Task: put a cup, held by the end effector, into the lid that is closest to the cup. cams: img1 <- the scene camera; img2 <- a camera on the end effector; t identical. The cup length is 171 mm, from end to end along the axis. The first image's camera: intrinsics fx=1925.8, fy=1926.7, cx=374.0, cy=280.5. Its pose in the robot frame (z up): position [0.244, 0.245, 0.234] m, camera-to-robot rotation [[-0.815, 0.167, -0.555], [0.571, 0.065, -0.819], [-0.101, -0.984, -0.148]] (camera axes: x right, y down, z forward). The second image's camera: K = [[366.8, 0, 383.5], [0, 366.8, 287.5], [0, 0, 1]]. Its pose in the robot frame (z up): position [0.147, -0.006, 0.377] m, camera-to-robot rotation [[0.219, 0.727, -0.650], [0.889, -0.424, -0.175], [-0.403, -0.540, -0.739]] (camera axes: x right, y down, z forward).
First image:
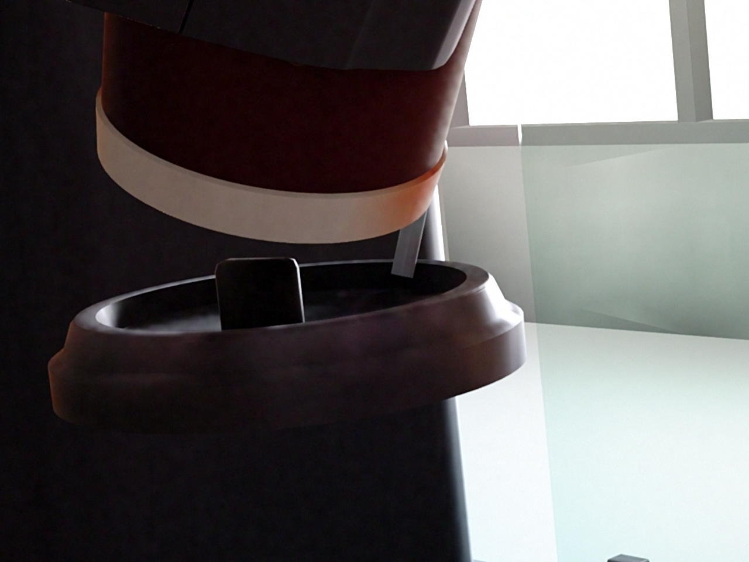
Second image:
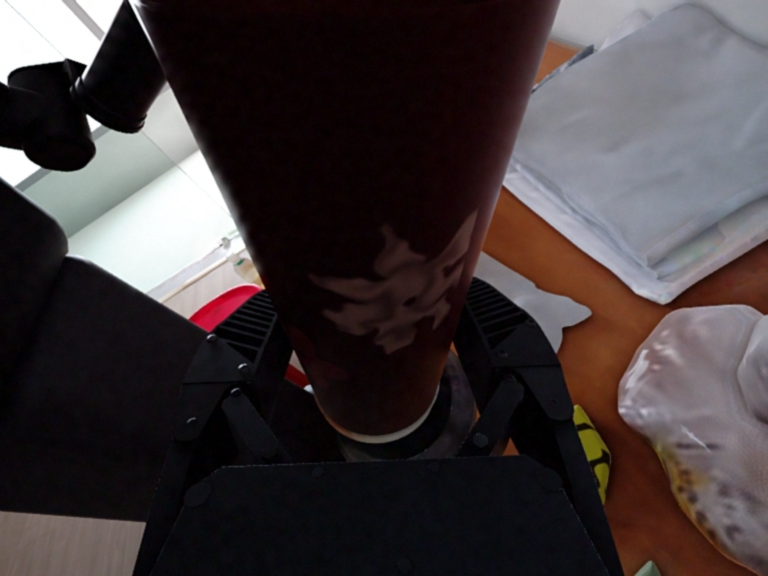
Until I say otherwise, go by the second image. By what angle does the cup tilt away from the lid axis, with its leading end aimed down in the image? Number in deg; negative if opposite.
7
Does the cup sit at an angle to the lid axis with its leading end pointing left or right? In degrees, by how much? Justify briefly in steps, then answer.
Leading end at [376, 384]
50 mm back along its center line: [373, 328]
If it were straight, that would be at [329, 345]
The difference has a component of 39.3 px right
At about 2.04 px/mm, that's 39.3 / 2.04 = 19.3 mm
Its tail end leans asin(19.3 / 50) = 23° that way, so its leading end points left
Final answer: 23° left
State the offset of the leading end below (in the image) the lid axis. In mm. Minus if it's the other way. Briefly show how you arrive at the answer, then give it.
Leading end at [376, 384], lid at [393, 397]
Gap along the axis ≈ 24.2 mm
Pushed straight in, it lands at [393, 398]
Its miss has a component of 0.6 px down in the image
Scale that way ≈ 1.66 px/mm
Offset = 0.6 / 1.66 = 0.4 mm
Final answer: 0.4
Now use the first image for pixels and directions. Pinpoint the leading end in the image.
[266, 169]
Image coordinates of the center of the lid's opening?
[281, 294]
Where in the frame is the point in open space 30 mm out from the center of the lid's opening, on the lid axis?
[264, 138]
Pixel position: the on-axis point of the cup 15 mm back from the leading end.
[277, 96]
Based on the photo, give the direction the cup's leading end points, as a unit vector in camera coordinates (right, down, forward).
[-0.16, 0.88, 0.45]
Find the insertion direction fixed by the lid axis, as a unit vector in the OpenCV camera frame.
[0.10, 0.98, 0.15]
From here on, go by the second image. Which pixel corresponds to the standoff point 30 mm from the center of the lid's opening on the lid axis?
[372, 379]
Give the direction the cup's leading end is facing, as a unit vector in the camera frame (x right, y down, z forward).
[0.02, 0.69, 0.73]
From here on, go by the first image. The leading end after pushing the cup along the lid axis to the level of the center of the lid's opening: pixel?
[279, 294]
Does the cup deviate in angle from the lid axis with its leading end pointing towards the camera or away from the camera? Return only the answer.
Away
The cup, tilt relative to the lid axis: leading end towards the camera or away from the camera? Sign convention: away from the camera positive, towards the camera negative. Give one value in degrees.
20
